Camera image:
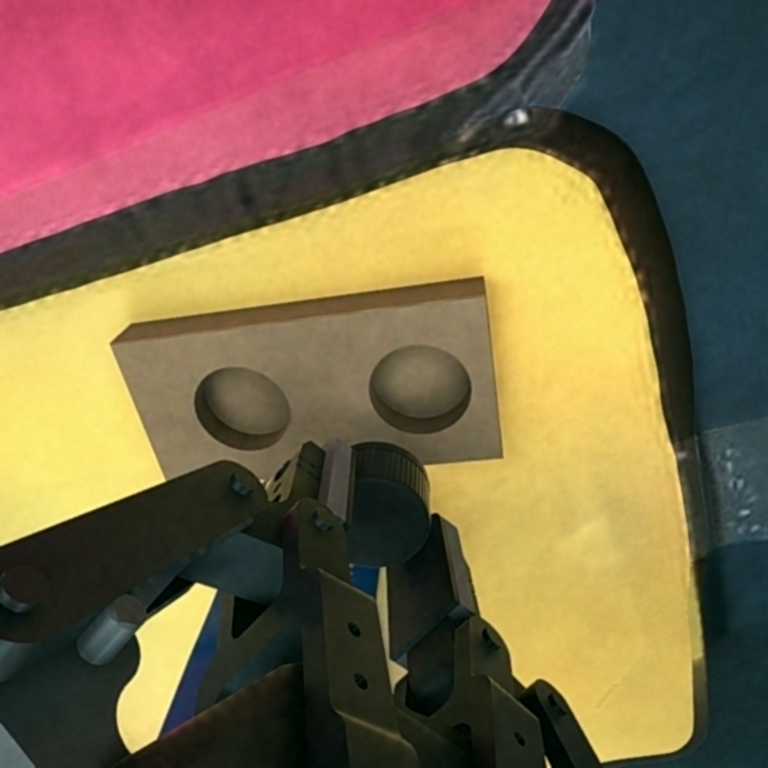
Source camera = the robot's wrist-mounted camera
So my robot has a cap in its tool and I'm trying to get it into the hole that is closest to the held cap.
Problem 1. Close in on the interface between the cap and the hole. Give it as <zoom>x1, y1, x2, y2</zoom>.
<zoom>240, 300, 520, 580</zoom>
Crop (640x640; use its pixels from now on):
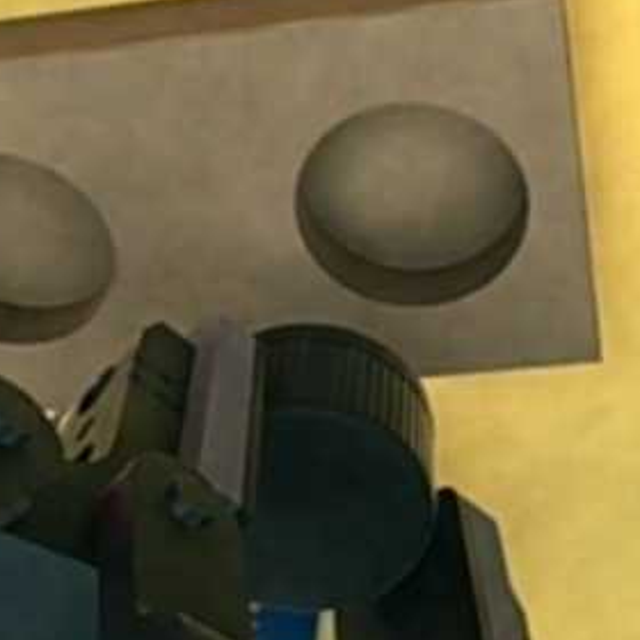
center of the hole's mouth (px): (410, 208)
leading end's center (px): (311, 426)
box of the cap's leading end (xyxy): [189, 321, 434, 524]
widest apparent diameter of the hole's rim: 235 px
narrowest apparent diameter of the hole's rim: 204 px
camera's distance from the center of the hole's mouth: 20.1 cm
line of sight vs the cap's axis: 35°
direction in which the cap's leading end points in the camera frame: [0.05, -0.44, 0.90]
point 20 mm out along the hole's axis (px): (404, 286)
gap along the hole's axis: 3.26 cm
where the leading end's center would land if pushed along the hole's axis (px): (334, 284)
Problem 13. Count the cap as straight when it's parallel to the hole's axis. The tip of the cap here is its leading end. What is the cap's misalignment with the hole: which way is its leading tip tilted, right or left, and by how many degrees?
Left, 2 degrees
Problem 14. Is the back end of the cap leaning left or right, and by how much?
Right, 2°
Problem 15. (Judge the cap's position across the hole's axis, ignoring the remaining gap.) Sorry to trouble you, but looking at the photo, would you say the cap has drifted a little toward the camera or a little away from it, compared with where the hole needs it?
away
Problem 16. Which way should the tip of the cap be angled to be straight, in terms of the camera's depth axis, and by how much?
Toward the camera, 3°
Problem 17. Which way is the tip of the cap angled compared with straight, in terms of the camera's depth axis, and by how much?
Away from the camera, 3°
